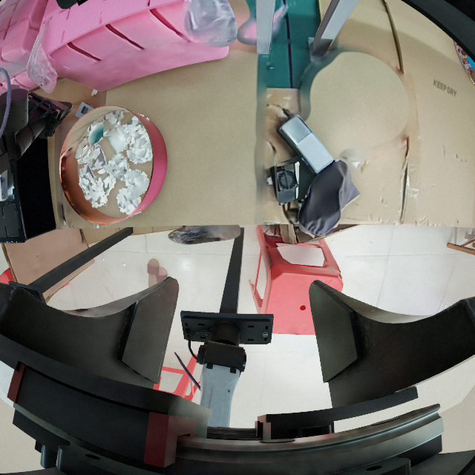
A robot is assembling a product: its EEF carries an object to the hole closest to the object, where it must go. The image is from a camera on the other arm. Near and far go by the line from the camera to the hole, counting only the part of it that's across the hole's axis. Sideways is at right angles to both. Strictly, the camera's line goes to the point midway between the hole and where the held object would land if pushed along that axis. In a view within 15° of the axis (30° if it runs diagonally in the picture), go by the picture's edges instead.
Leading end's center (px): (69, 107)
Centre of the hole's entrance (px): (84, 110)
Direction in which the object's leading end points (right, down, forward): [0.06, -0.30, 0.95]

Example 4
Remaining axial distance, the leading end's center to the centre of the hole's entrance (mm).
Unclear at this size: about 42 to 113 mm. A closer look would settle it.
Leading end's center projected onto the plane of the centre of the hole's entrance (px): (83, 111)
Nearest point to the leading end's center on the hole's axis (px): (70, 107)

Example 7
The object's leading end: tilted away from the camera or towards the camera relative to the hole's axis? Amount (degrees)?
Hard to tell from this view: probably between 6 degrees towards and 38 degrees away. A closer look or another angle would help.

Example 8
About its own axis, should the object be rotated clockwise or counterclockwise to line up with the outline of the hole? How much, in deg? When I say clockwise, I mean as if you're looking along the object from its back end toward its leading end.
Unclear from this view: somewhere between 21 degrees clockwise and 20 degrees counterclockwise. I'd look again from closer, or from another side.

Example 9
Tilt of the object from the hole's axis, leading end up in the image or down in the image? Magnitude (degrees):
Can't tell exactly from this view: somewhere between 40 degrees up and 5 degrees down. I'd look again from closer, or from another side.

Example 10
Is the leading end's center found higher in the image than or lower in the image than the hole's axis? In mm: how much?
Unclear from this view: probably between 5 mm higher and 6 mm lower. I'd look again from closer, or from another side.

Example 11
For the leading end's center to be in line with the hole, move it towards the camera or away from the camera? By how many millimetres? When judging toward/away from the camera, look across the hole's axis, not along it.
Can't tell exactly from this view: probably between 6 mm towards and 11 mm away. I'd look again from closer, or from another side.
